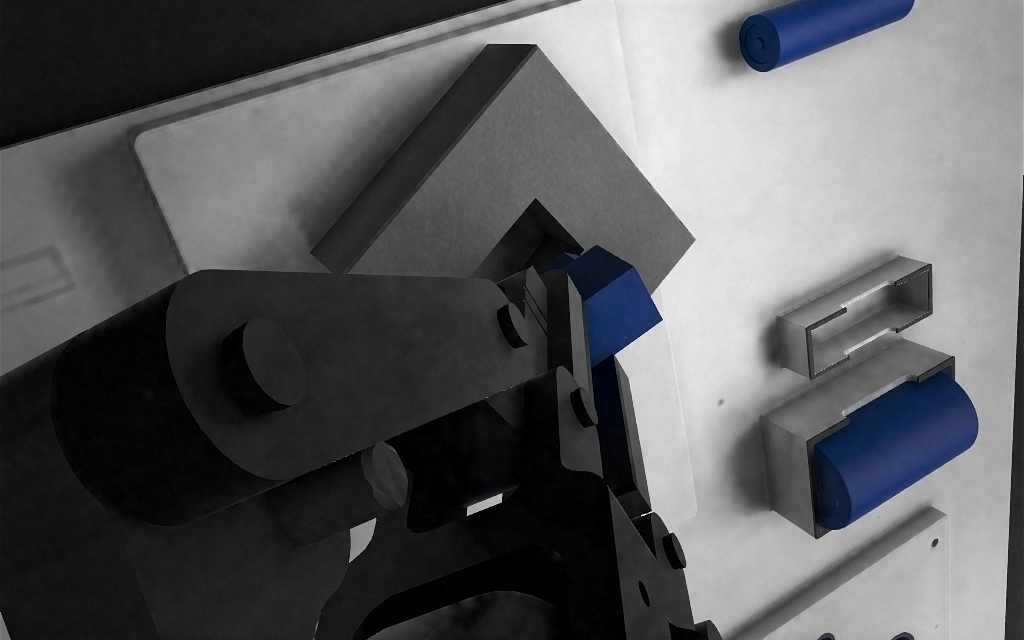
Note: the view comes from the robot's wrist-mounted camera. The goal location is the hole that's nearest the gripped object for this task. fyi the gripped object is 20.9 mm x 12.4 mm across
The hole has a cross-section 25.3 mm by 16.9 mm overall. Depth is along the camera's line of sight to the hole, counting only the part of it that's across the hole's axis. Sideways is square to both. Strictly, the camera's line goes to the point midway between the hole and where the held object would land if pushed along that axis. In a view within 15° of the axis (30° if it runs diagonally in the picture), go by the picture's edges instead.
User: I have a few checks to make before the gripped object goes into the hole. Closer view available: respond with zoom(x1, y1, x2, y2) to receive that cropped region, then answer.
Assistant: zoom(370, 110, 650, 390)
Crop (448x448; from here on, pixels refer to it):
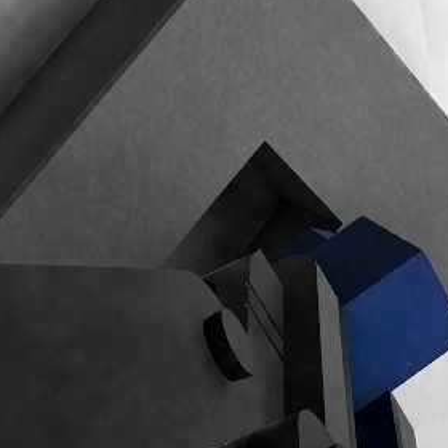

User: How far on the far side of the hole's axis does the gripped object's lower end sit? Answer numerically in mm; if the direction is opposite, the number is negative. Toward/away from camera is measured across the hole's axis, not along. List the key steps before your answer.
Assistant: Leading end at [285, 280], hole at [242, 258]
Gap along the axis ≈ 3.0 mm
Pushed straight in, it lands at [274, 274]
Its miss has a component of 35.5 px further from the camera
Scale that way ≈ 6.6 px/mm
Offset = 35.5 / 6.6 = 5.4 mm
=> 5.4

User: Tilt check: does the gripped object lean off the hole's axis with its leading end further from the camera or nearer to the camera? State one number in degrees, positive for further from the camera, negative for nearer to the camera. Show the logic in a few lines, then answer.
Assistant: If it were straight, the gripped object would be seen about 34° from end-on
It's seen about 27° from end-on
Its back end leans 34 - 27 = 7° nearer to the camera, so its leading end points further from the camera
=> 7

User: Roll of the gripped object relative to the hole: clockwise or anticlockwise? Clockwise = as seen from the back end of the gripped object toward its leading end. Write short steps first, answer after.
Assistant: Across its leading end, its midline runs from [232, 317] to [337, 244]
Matched to the hole, that would run from [241, 328] to [329, 233]
So it's rolled about 14° clockwise
=> clockwise

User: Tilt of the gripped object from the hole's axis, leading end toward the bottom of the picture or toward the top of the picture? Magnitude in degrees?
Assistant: up, 5 degrees

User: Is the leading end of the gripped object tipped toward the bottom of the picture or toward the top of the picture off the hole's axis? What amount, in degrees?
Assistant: up, 5 degrees

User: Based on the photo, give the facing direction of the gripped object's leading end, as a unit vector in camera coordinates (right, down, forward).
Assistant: [-0.32, -0.32, 0.89]

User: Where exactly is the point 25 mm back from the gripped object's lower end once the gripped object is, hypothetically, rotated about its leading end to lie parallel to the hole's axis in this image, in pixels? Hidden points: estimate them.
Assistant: [395, 337]
